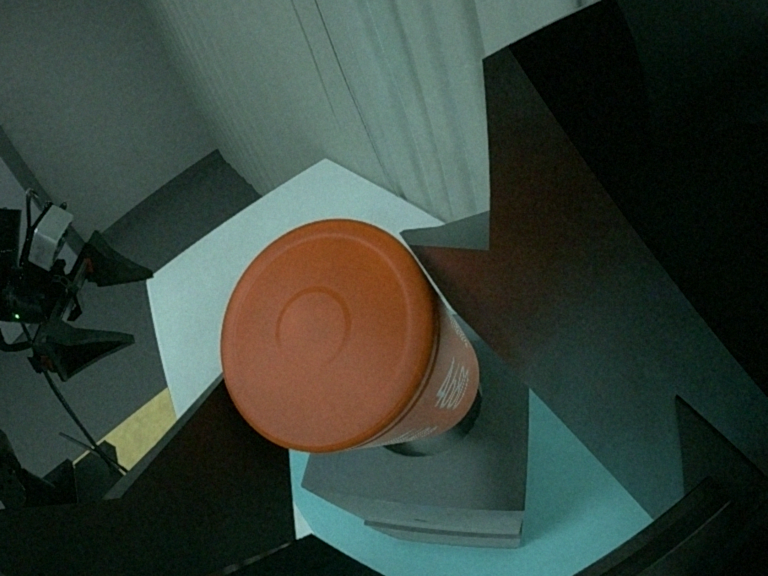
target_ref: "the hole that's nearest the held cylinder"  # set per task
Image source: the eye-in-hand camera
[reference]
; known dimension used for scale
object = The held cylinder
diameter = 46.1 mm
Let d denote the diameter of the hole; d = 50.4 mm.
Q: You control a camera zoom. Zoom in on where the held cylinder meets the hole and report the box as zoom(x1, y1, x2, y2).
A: zoom(110, 70, 580, 540)
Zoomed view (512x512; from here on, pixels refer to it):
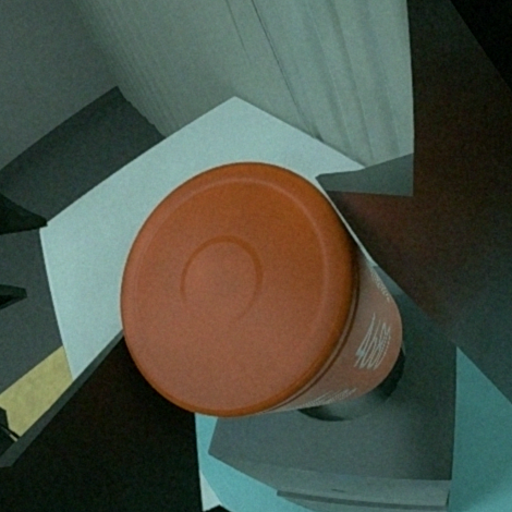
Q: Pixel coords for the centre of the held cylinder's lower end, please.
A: [334, 333]
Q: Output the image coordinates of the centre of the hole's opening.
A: [339, 358]
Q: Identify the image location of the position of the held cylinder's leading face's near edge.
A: [366, 393]
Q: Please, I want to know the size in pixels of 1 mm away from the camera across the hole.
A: 2.2
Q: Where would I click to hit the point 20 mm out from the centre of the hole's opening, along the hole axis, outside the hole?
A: [328, 334]
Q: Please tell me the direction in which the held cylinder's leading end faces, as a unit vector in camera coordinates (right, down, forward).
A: [0.32, 0.32, 0.89]
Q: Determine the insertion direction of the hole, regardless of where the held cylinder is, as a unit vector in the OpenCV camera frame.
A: [0.27, 0.66, 0.70]
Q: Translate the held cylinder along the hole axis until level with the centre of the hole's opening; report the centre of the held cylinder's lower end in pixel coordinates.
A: [346, 363]
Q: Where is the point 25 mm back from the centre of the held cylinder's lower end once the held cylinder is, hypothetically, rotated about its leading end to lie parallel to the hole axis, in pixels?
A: [316, 292]
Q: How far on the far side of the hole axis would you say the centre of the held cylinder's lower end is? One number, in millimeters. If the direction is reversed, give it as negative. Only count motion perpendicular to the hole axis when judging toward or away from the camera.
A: -3
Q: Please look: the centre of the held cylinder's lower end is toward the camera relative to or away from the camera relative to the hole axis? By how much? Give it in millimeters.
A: 3 mm toward
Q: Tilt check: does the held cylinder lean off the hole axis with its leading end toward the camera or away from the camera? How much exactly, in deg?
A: 20° away
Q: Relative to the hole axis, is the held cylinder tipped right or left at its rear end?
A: left
